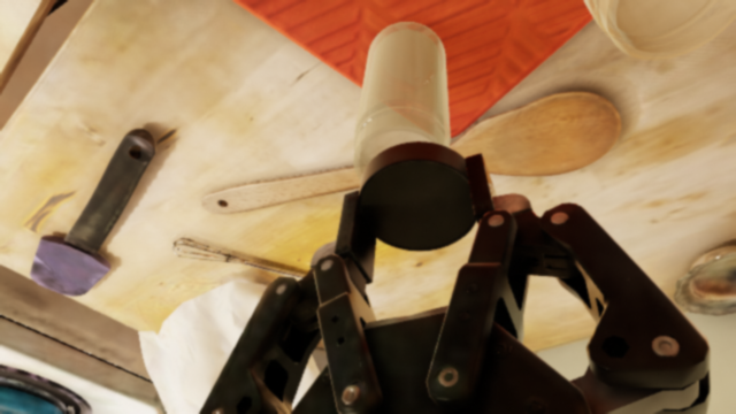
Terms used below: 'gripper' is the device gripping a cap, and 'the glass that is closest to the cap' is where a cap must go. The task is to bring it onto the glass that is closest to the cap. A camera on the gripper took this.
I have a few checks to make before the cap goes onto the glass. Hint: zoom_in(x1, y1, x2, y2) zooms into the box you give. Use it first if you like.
zoom_in(310, 50, 520, 260)
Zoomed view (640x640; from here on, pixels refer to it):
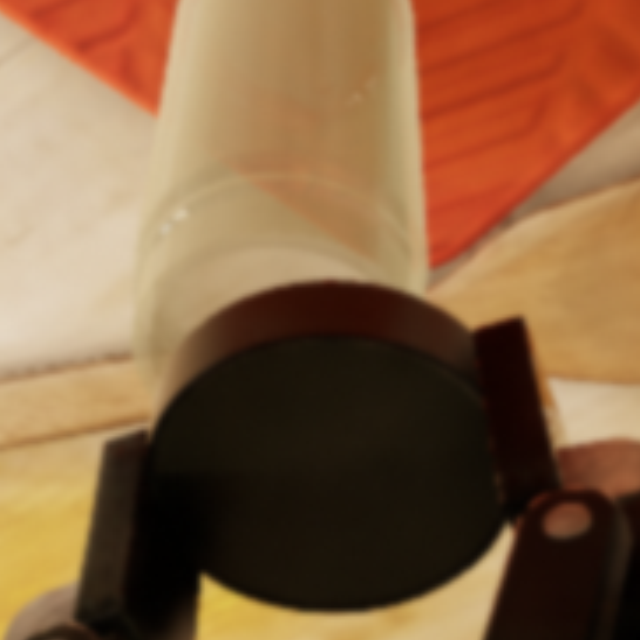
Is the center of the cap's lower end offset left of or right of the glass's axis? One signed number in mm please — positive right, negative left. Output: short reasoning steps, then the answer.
Leading end at (329, 429), glass at (275, 351)
Gap along the axis ≈ 21.4 mm
Pushed straight on, it lands at (331, 332)
Its miss has a component of 55.4 px right
Scale that way ≈ 6.57 px/mm
Offset = 55.4 / 6.57 = 8.4 mm
Final answer: +8.4
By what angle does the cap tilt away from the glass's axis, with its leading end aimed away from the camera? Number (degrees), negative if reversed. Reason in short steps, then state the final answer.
If it were straight, the cap would be seen about 44° from end-on
It's seen about 39° from end-on
Its back end leans 44 - 39 = 5° closer to the camera, so its leading end points farther from the camera
Final answer: +5
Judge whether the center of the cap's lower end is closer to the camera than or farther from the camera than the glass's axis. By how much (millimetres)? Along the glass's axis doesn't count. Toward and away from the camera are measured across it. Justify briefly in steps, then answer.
Leading end at (329, 429), glass at (275, 351)
Gap along the axis ≈ 21.4 mm
Pushed straight on, it lands at (331, 332)
Its miss has a component of 19.9 px closer to the camera
Scale that way ≈ 5.01 px/mm
Offset = 19.9 / 5.01 = 4.0 mm
Final answer: closer, 4.0 mm
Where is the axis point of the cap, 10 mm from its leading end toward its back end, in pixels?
(329, 475)
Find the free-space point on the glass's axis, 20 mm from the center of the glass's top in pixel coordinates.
(270, 440)
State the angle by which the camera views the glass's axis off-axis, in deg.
40 degrees
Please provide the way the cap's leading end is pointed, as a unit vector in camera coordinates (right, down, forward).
[0.09, -0.66, 0.75]
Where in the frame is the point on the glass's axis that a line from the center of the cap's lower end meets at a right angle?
(269, 447)
